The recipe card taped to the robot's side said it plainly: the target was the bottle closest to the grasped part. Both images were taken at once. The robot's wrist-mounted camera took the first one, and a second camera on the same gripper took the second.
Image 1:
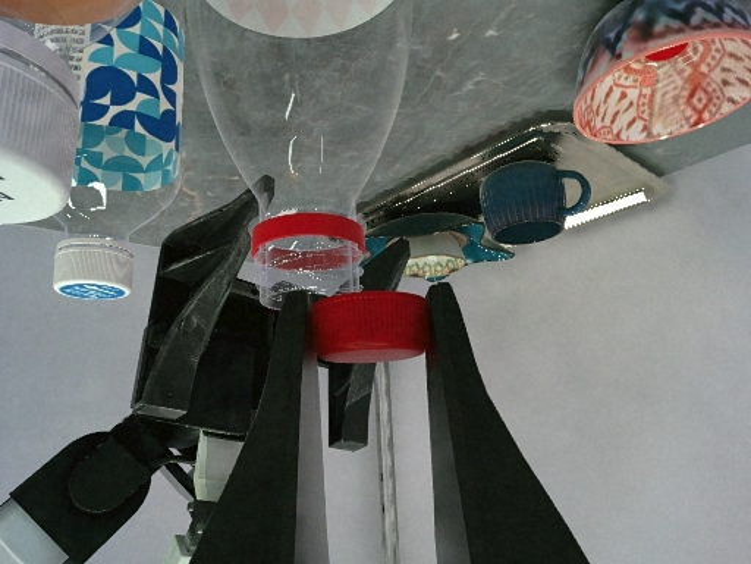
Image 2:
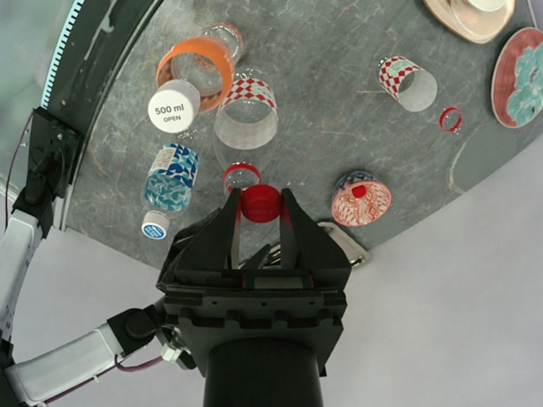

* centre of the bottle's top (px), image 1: [310, 300]
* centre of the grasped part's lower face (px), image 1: [369, 305]
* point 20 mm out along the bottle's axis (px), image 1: [312, 384]
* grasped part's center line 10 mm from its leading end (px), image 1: [371, 345]
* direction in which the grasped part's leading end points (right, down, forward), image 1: [-0.05, -0.96, 0.27]
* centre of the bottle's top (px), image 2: [241, 193]
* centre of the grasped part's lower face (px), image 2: [261, 198]
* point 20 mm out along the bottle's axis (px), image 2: [240, 214]
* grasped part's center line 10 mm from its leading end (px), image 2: [261, 209]
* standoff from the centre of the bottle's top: 1.1 mm
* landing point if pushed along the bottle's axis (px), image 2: [261, 197]
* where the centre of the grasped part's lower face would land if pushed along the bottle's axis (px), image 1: [369, 301]
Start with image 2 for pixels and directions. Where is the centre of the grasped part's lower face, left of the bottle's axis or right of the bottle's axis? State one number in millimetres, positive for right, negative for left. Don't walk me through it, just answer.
14.3
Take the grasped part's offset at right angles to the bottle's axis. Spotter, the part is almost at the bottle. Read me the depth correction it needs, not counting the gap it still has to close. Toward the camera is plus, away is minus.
+3.8 mm
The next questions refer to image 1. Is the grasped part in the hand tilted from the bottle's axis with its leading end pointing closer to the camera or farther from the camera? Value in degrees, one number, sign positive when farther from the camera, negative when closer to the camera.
0
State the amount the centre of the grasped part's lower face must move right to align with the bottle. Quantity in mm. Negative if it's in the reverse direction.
-14.6
